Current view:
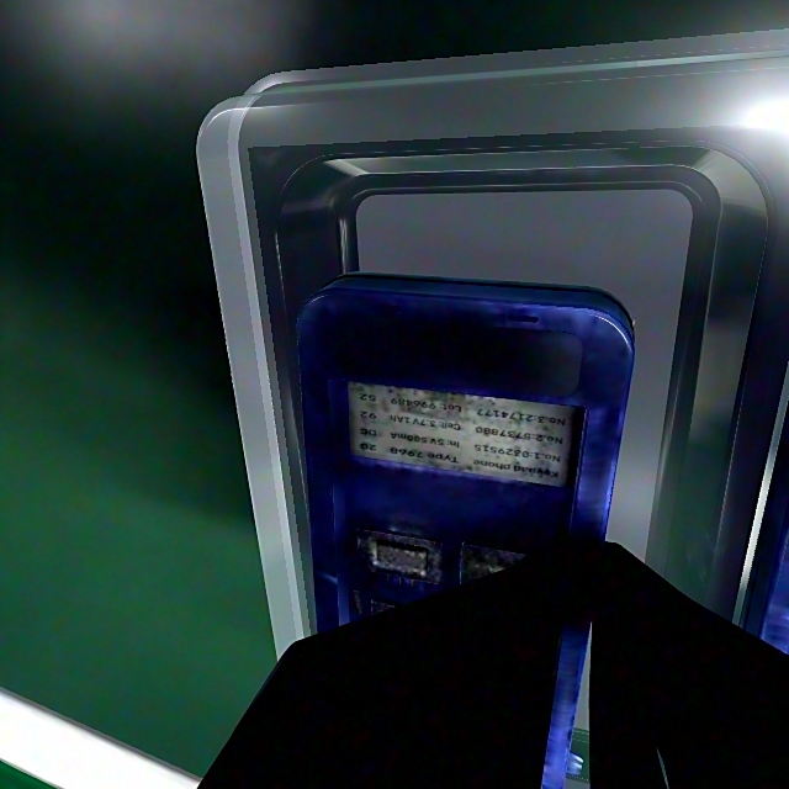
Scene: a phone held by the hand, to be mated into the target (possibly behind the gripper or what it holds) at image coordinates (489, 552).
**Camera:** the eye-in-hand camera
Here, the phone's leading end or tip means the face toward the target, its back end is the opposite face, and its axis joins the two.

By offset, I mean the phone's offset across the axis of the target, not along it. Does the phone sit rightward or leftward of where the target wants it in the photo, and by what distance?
Leftward, 4.0 mm

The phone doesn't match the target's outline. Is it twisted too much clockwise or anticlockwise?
clockwise

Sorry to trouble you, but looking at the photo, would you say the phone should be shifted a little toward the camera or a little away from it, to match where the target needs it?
toward
